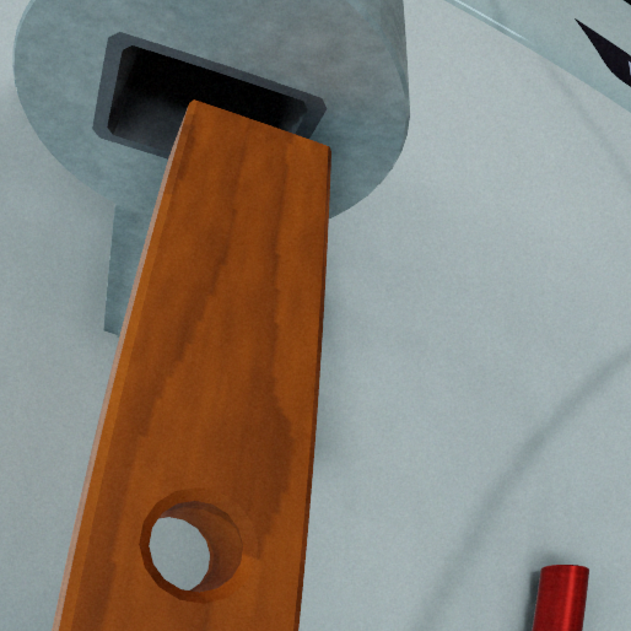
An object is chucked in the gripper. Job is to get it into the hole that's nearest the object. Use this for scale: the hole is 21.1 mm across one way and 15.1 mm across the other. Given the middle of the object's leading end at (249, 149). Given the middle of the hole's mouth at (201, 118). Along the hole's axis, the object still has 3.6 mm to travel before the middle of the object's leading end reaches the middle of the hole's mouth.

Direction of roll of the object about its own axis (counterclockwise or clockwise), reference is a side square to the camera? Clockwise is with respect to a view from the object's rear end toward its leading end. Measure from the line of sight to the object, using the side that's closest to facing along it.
clockwise
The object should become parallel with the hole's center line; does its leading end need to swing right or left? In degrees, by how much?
right, 1 degree
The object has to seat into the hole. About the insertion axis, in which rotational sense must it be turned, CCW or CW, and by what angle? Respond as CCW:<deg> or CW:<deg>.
CCW:2
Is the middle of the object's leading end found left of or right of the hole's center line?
right
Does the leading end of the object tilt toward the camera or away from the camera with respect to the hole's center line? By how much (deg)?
away, 3 degrees
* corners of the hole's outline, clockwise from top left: (124, 42), (311, 103), (267, 183), (106, 132)
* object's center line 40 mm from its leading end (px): (186, 526)
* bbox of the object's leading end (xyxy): [168, 94, 334, 198]
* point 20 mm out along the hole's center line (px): (161, 266)
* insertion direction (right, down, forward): [0.14, -0.78, 0.62]
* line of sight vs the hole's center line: 46 degrees
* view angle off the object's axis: 45 degrees
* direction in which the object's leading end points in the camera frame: [0.11, -0.74, 0.66]
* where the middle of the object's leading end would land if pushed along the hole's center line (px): (253, 126)
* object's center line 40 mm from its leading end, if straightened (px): (175, 528)
